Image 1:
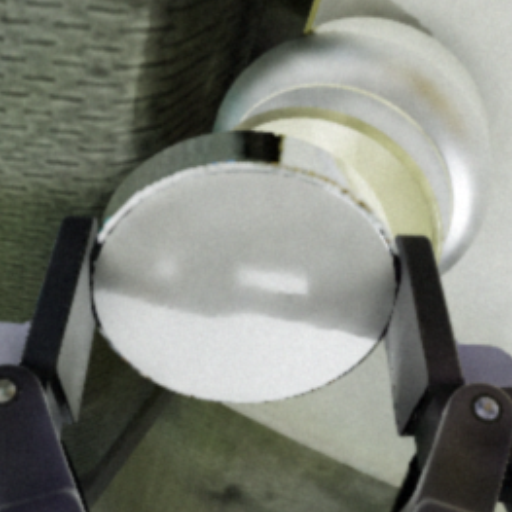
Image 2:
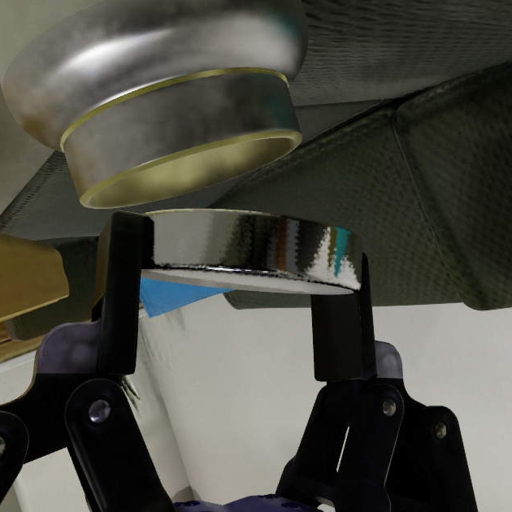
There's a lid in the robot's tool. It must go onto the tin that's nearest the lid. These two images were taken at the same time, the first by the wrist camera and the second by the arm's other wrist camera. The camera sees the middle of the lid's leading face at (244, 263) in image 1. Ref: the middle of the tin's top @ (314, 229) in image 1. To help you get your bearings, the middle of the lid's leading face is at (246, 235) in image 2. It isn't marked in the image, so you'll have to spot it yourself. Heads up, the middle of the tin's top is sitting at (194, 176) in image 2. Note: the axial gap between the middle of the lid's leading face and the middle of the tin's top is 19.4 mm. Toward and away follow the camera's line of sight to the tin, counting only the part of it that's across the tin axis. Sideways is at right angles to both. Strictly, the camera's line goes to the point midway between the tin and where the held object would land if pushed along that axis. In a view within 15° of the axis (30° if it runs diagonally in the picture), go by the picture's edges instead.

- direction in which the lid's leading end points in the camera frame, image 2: [0.08, -0.99, 0.13]

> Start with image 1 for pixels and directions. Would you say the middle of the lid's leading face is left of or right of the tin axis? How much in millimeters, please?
left, 8.9 mm

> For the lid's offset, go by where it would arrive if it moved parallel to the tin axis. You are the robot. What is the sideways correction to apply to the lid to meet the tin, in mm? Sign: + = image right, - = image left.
+8.9 mm
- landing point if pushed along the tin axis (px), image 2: (225, 169)
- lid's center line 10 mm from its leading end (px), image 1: (244, 293)

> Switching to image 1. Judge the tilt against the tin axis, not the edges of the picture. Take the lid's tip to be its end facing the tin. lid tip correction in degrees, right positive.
22
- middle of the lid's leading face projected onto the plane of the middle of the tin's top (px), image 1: (276, 218)
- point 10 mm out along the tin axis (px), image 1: (300, 252)
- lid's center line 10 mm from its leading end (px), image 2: (243, 271)

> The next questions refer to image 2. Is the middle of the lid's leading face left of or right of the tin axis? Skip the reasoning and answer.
right

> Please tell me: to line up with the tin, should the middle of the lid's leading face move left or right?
left
